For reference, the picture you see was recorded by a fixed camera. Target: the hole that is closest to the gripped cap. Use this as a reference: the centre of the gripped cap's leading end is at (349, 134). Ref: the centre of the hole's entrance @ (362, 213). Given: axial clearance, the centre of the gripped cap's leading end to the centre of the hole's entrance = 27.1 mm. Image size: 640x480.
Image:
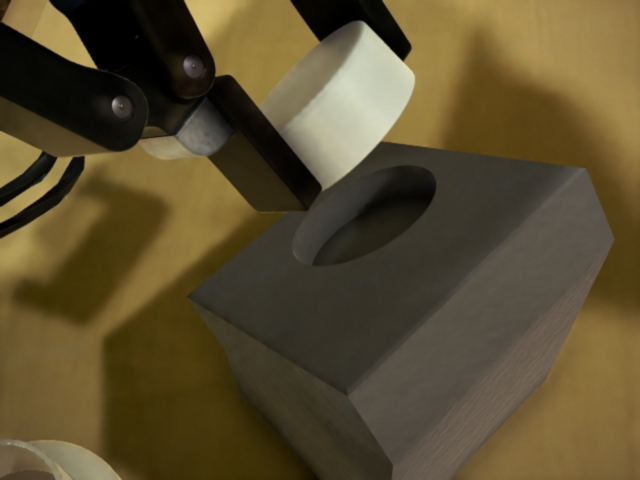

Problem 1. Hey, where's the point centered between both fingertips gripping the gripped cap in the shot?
(339, 134)

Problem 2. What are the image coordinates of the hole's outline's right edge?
(432, 174)

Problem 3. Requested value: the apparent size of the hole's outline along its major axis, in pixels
160 px

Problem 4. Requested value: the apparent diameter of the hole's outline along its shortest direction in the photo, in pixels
71 px

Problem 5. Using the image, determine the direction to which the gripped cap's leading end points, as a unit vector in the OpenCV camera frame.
[0.70, 0.63, 0.35]

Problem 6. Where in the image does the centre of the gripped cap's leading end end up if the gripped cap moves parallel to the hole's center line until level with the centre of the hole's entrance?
(394, 217)

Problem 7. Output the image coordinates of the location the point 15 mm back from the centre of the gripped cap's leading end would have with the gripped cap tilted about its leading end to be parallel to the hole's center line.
(322, 84)

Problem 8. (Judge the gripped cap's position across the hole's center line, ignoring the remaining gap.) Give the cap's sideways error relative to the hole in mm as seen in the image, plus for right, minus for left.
+7.3 mm

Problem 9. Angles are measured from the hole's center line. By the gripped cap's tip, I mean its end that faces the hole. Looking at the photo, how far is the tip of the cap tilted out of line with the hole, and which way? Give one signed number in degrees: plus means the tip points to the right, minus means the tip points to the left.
15.9°

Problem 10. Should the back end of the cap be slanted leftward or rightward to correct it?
It should be slanted rightward.

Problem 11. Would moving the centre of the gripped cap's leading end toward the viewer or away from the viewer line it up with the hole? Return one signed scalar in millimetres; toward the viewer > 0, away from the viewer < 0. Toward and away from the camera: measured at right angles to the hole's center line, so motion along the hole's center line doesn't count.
-11.6

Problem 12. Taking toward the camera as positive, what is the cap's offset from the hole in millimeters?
11.6 mm

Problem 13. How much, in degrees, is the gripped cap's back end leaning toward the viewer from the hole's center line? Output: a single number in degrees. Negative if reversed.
-4.0

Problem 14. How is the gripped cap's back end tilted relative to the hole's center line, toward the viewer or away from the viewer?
away
